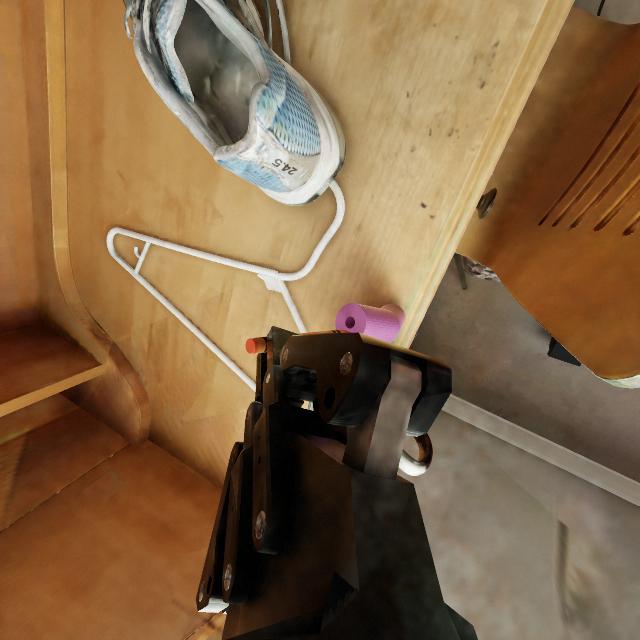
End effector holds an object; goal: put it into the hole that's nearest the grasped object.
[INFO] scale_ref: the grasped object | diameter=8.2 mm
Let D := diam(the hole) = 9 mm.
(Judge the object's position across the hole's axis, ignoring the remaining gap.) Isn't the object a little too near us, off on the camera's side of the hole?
Yes
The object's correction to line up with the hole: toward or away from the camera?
Away
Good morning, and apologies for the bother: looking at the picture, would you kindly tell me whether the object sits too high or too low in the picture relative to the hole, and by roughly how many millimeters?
Too low, by 8.4 mm
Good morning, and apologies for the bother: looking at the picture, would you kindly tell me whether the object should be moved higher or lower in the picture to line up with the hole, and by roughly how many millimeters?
Higher, by 8.4 mm
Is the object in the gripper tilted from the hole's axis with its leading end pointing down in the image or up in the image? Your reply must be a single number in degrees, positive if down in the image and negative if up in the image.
-6
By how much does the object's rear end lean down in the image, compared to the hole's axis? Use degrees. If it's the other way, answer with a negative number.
+6
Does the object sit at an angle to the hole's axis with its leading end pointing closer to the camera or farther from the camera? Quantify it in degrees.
farther, 3°
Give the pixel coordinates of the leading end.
(350, 334)
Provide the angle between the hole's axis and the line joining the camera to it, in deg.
38°
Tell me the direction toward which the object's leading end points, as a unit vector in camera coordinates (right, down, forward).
[0.64, -0.03, 0.77]
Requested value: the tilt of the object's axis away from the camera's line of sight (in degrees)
35°
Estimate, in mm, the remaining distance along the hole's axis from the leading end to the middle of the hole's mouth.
3.6 mm
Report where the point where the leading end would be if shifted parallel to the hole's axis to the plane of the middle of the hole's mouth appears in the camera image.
(353, 334)
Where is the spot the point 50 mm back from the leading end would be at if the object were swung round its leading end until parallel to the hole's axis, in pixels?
(300, 330)
